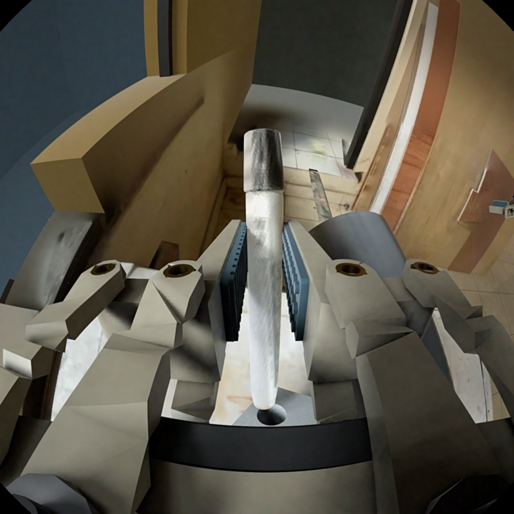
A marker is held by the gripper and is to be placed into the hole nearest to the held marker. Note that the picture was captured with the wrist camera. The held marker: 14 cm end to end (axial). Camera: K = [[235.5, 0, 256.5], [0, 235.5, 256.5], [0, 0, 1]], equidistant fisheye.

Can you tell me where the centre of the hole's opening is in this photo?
x=271, y=414
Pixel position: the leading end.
x=263, y=402
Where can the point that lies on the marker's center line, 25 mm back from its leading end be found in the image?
x=263, y=371
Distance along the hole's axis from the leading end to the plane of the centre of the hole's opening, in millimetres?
7.8 mm
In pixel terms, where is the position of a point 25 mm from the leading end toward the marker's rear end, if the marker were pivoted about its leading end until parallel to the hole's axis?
x=263, y=371
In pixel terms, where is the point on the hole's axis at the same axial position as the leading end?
x=271, y=406
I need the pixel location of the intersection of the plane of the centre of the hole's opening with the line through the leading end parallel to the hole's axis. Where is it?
x=264, y=410
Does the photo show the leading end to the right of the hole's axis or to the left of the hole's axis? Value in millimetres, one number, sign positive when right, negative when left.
-4.4
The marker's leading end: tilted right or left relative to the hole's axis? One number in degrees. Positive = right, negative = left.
-1.0
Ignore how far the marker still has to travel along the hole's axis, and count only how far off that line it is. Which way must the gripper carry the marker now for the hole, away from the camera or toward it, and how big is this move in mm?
Toward the camera, 3.0 mm.
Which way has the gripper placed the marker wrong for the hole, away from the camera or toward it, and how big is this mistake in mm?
Away from the camera, 3.0 mm.
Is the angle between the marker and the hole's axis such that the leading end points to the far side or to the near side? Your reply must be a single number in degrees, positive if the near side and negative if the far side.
-0.5
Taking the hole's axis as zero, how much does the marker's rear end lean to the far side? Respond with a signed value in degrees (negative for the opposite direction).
-0.5
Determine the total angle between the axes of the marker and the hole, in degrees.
1.1 deg
